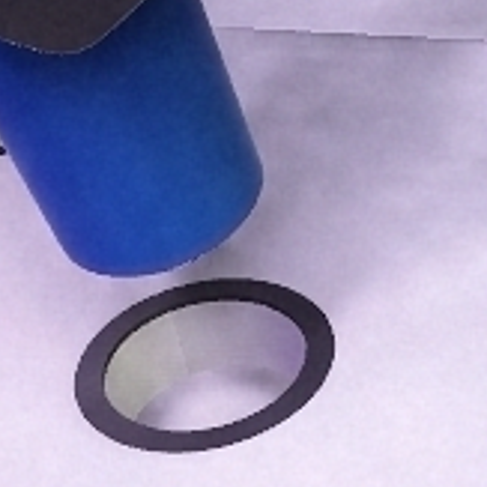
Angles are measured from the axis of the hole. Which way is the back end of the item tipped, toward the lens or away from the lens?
Toward the lens

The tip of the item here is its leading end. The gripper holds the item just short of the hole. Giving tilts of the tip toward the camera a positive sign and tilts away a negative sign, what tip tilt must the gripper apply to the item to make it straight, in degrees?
+6°

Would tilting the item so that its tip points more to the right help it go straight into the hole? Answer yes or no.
no
